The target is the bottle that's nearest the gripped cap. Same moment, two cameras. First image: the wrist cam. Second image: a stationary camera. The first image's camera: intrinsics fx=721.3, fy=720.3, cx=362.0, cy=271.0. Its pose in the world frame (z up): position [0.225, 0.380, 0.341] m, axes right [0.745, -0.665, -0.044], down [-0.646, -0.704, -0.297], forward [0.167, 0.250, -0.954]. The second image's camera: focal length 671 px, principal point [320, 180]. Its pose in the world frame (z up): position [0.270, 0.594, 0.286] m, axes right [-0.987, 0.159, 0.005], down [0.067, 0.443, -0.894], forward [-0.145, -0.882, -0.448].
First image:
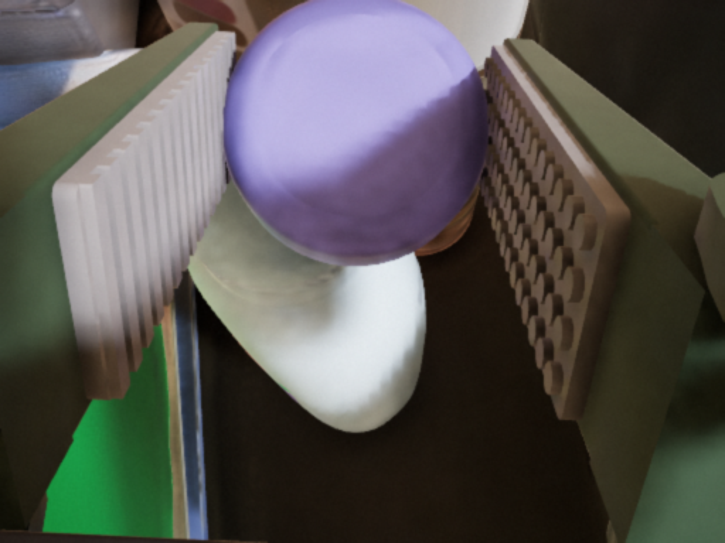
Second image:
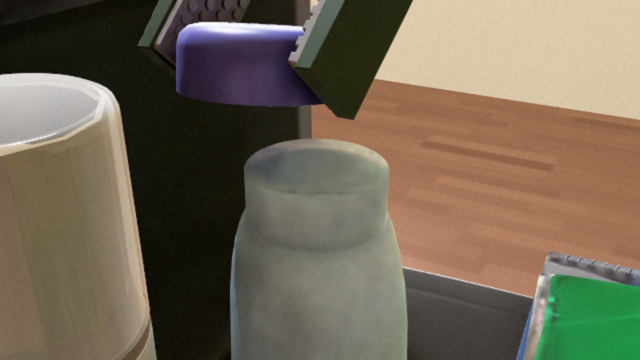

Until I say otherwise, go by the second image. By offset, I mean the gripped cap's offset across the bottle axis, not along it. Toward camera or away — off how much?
9 mm away from the camera.

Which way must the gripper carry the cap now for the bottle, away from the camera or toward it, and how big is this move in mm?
Toward the camera, 9 mm.

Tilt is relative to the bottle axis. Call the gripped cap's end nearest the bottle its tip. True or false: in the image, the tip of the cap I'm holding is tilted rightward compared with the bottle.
False

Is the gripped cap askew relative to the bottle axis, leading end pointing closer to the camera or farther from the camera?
closer

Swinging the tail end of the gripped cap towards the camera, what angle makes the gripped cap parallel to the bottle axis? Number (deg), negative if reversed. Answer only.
11.9
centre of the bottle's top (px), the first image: [272, 194]
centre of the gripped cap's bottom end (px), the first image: [354, 145]
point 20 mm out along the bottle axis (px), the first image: [253, 147]
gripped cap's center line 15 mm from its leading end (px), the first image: [356, 118]
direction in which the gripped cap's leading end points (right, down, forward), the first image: [-0.03, 0.10, 0.99]
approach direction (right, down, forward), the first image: [0.04, 0.30, 0.95]
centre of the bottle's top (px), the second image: [316, 166]
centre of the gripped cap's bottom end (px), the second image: [259, 94]
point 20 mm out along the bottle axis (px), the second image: [317, 93]
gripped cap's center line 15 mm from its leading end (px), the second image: [260, 35]
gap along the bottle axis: 0.017 m
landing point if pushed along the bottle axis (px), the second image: [261, 154]
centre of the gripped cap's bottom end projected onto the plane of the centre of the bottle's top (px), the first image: [359, 186]
